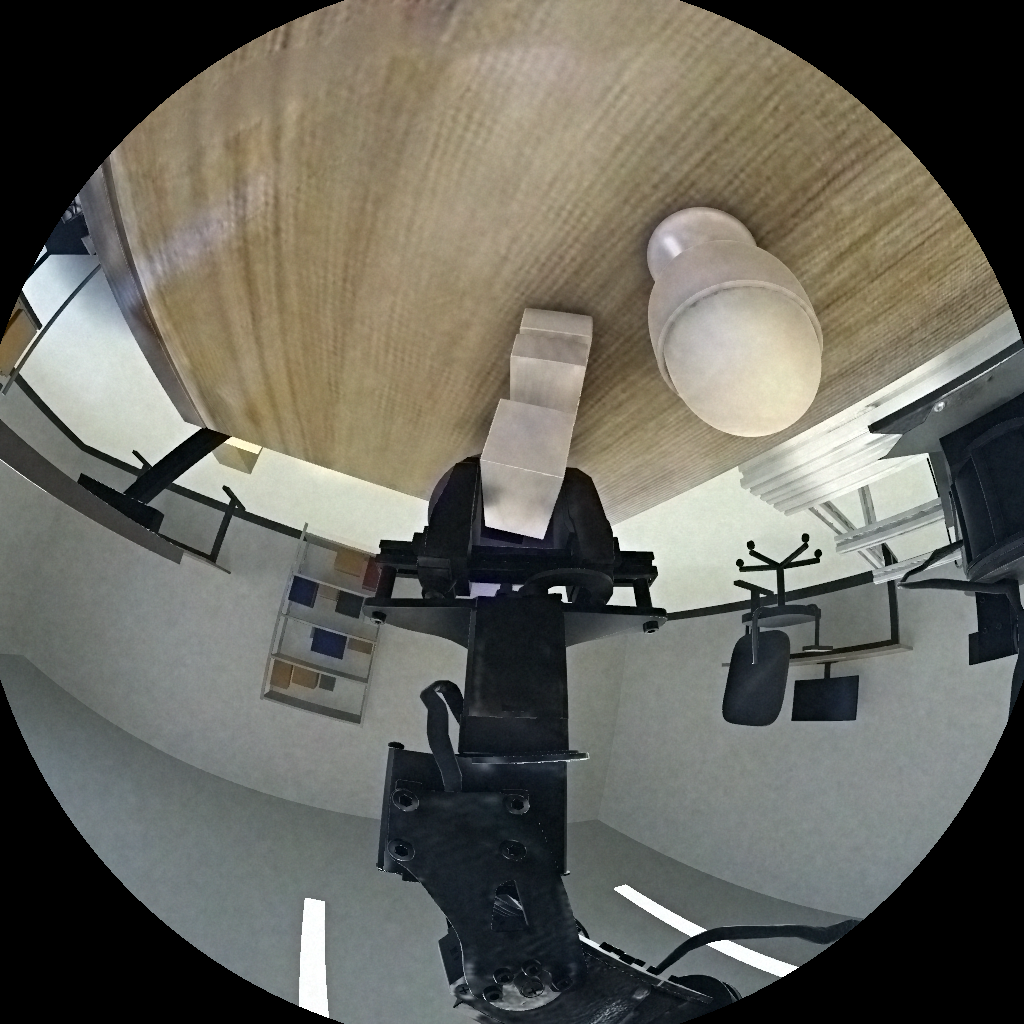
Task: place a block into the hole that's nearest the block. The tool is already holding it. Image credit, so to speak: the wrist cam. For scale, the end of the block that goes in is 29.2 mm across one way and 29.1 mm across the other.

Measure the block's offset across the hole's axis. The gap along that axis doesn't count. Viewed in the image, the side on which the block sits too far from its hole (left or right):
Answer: Right
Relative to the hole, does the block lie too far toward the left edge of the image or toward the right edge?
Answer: It lies too far toward the right edge.
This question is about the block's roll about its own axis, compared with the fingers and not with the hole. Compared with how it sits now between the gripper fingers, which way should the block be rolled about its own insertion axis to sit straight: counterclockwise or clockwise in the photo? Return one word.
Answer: counterclockwise
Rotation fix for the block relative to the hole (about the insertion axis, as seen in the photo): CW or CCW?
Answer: CCW
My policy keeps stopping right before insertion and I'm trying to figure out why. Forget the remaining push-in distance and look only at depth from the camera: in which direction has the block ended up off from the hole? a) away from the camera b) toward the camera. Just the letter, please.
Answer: a
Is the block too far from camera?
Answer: Yes
